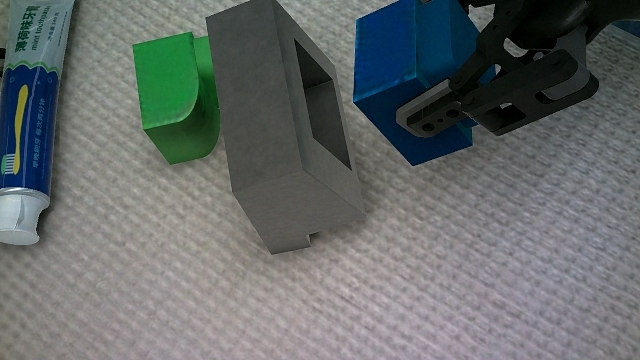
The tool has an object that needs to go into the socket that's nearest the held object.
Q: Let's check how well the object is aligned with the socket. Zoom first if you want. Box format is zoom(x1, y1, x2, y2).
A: zoom(260, 0, 530, 270)
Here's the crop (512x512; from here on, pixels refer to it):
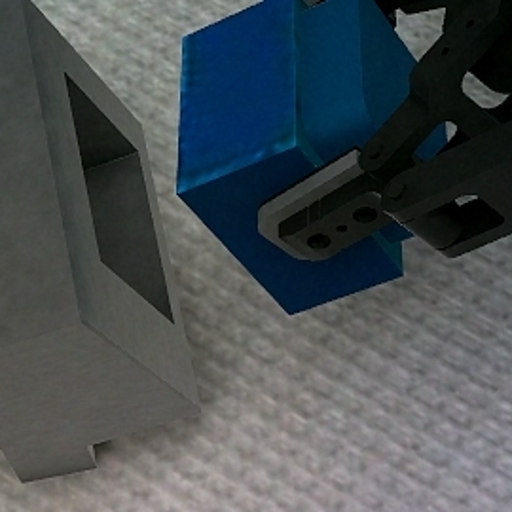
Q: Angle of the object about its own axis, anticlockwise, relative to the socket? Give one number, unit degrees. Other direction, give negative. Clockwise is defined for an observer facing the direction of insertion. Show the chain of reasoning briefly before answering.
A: Across its leading end, its midline runs from [178, 112] to [288, 237]
Matched to the socket, that would run from [181, 144] to [285, 207]
So it's rolled about 20° clockwise
Final answer: -20
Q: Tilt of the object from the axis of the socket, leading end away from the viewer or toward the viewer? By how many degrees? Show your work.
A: If it were straight, the object would be seen about 79° from end-on
It's seen about 67° from end-on
Its back end leans 79 - 67 = 12° toward the viewer, so its leading end points away from the viewer
Final answer: away, 12°
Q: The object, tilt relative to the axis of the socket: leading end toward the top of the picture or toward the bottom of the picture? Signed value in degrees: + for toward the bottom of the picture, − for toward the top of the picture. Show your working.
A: Leading end at [235, 177]
30 mm back along its center line: [325, 141]
If it were straight, that would be at [331, 145]
The difference has a component of 5.6 px toward the top of the picture
At about 3.44 px/mm, that's 5.6 / 3.44 = 1.6 mm
Its back end leans asin(1.6 / 30) = 3° that way, so its leading end points toward the bottom of the picture
Final answer: 3
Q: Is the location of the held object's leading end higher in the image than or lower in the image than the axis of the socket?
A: lower
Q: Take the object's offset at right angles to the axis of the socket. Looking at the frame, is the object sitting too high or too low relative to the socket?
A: Too low
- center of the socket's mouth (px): [121, 202]
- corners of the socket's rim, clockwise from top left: [63, 70], [138, 151], [174, 325], [100, 261]
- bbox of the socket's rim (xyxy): [63, 70, 174, 325]
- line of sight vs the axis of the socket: 75°
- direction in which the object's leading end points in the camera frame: [-0.83, 0.30, 0.47]
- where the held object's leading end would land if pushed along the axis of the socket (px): [108, 219]
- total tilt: 12°
